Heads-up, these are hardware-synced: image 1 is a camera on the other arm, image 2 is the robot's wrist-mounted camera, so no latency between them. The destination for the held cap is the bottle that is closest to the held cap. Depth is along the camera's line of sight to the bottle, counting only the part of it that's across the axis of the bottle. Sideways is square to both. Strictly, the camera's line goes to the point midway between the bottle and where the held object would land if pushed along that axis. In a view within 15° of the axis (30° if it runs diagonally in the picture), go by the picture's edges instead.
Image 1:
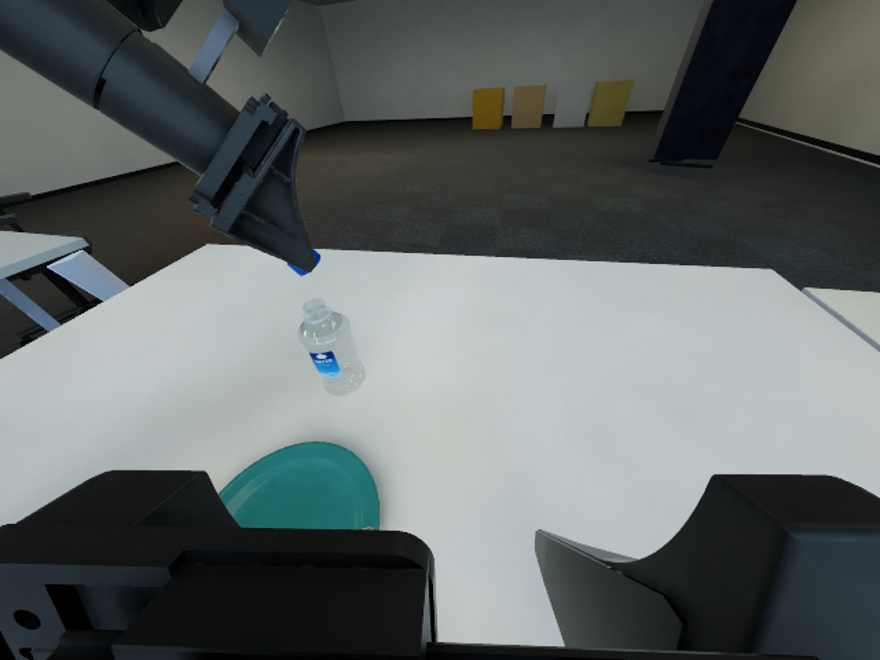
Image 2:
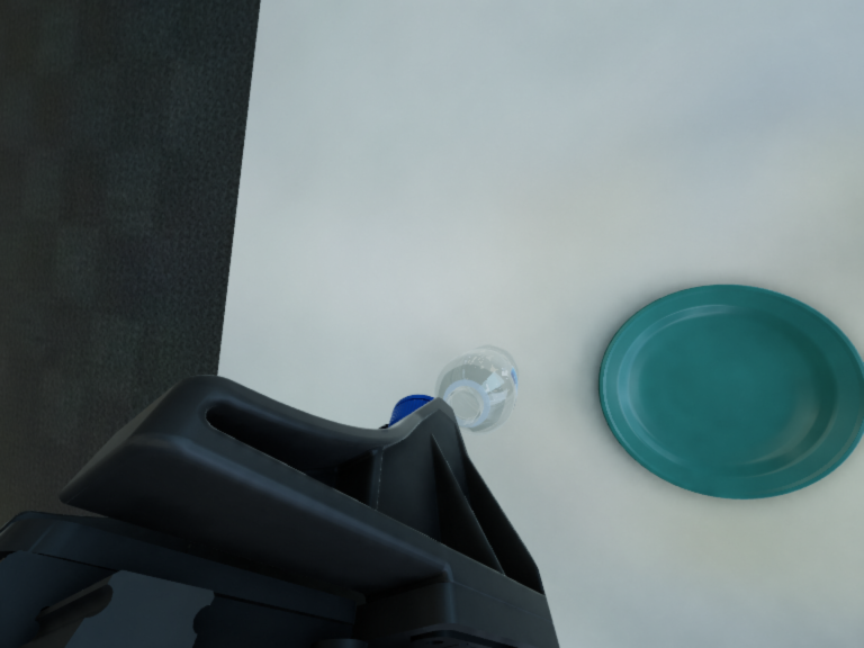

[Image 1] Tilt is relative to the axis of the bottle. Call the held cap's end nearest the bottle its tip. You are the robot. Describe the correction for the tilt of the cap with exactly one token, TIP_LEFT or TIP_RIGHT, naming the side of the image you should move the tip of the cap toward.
TIP_LEFT
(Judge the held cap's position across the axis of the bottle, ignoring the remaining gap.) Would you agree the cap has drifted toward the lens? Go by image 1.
No
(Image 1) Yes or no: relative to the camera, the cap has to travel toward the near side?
Yes
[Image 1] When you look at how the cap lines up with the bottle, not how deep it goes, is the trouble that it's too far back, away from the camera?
Yes
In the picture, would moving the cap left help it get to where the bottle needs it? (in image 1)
Yes
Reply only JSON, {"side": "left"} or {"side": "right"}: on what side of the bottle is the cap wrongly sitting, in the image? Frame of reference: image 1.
{"side": "right"}
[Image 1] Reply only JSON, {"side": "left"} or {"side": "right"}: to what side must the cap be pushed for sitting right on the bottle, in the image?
{"side": "left"}
